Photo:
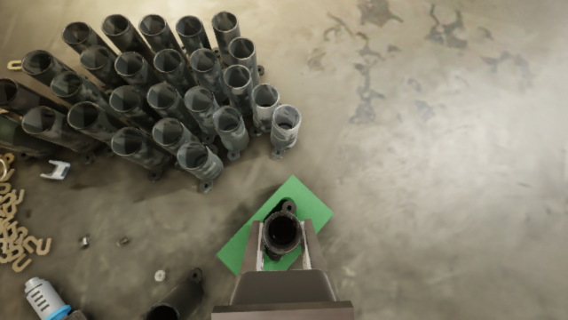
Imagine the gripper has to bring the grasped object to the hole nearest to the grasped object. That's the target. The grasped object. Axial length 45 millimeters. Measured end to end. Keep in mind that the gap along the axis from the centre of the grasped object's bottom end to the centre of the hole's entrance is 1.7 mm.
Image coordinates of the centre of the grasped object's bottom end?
(282, 229)

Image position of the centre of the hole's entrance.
(280, 229)

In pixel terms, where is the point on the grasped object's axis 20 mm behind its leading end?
(282, 230)

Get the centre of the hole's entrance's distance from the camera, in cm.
16.8 cm

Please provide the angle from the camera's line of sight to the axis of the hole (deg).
4.4

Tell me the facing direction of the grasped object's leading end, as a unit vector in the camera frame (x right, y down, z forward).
[0.00, 0.27, 0.96]

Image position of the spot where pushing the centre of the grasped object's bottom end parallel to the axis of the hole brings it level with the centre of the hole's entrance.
(282, 229)

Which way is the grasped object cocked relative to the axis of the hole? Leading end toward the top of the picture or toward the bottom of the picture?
Down

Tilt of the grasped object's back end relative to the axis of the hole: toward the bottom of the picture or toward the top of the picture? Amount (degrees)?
1.8 deg up

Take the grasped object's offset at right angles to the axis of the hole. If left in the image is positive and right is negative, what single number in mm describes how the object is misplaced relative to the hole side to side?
-1.6 mm

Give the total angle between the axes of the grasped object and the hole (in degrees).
3.9
